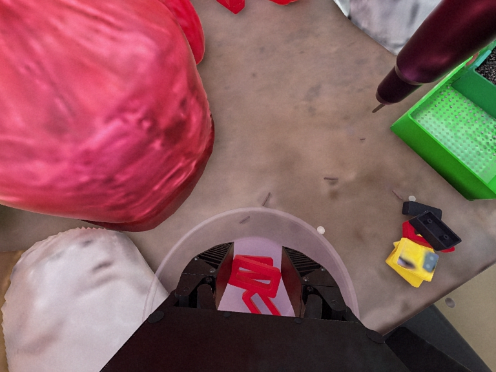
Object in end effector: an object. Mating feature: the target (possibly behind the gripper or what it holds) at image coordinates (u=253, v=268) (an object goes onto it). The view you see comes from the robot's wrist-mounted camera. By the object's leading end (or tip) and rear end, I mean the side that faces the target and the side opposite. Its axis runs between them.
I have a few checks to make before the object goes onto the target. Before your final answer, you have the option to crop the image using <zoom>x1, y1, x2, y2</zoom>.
<zoom>210, 220, 310, 320</zoom>
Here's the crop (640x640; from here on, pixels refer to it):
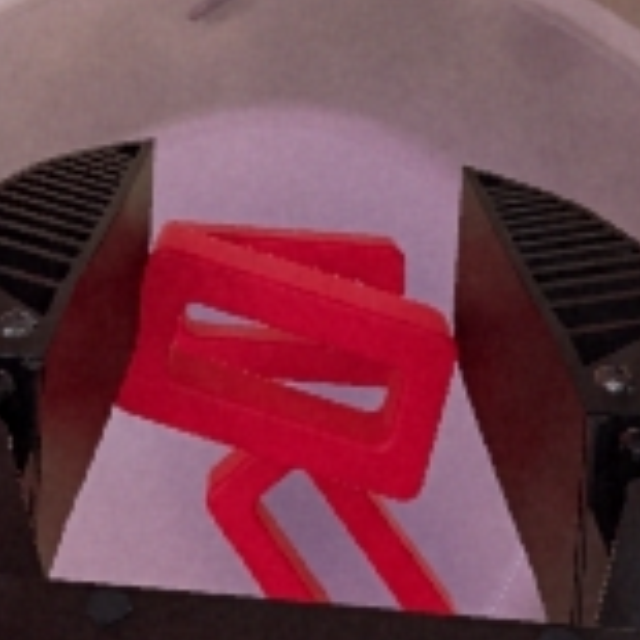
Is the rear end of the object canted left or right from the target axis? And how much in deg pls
2 degrees left
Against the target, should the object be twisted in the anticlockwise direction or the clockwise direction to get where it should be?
anticlockwise
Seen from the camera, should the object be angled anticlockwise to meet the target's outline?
Yes
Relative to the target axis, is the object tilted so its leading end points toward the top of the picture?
yes
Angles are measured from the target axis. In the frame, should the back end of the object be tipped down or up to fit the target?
up
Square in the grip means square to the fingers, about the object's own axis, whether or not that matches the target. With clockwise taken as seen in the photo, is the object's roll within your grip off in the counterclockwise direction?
No
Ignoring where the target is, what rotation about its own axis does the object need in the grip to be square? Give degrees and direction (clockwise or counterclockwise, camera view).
12° counterclockwise
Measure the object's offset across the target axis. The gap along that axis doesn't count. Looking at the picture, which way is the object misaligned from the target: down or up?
Up
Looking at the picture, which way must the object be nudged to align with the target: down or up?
Down
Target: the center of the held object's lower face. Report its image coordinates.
(284, 343)
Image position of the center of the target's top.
(276, 309)
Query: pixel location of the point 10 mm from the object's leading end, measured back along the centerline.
(284, 372)
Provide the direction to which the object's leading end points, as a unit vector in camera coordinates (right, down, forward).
[0.04, 0.07, 1.00]
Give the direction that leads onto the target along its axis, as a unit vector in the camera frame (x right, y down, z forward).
[0.00, 0.20, 0.98]
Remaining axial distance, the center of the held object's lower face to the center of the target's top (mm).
Can't tell exactly when looking along the axis: probably 21 to 44 mm. A side view would settle it.
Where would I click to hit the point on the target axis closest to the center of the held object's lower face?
(283, 365)
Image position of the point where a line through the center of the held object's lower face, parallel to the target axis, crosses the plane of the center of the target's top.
(277, 290)
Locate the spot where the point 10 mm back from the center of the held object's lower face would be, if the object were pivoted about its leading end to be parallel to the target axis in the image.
(286, 362)
